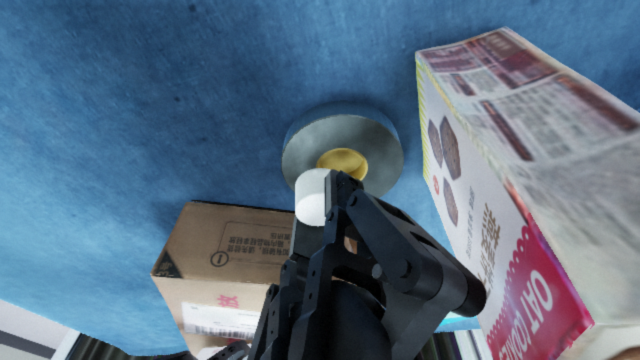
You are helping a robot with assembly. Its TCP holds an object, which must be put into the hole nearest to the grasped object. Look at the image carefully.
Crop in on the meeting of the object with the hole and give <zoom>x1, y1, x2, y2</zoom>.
<zoom>250, 110, 390, 250</zoom>
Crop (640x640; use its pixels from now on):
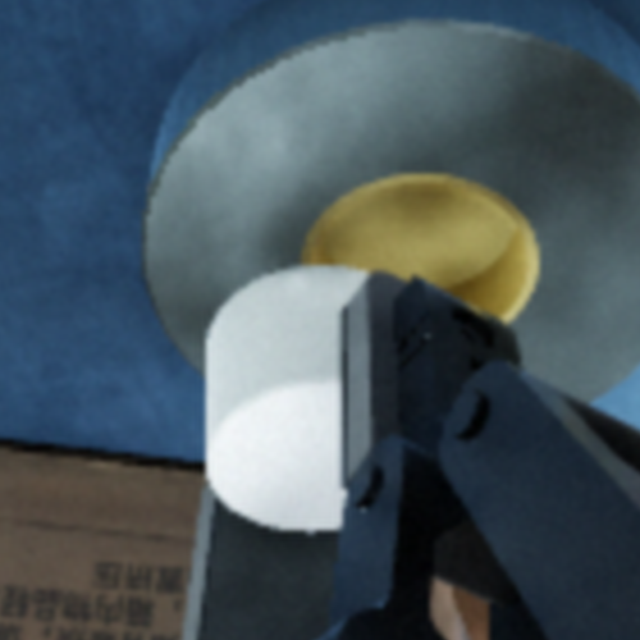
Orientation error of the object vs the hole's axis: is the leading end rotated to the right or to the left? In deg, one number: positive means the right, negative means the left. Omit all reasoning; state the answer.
-7
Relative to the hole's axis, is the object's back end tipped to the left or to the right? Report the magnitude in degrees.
right, 7°
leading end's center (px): (311, 338)
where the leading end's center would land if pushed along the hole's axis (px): (313, 272)
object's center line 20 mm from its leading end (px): (326, 443)
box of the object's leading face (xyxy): [206, 262, 413, 406]
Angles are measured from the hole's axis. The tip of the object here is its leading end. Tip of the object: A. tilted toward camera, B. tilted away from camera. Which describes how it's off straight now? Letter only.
A
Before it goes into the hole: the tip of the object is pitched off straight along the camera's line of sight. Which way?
Toward the lens
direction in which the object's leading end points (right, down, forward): [-0.11, -0.71, 0.69]
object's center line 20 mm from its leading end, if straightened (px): (307, 439)
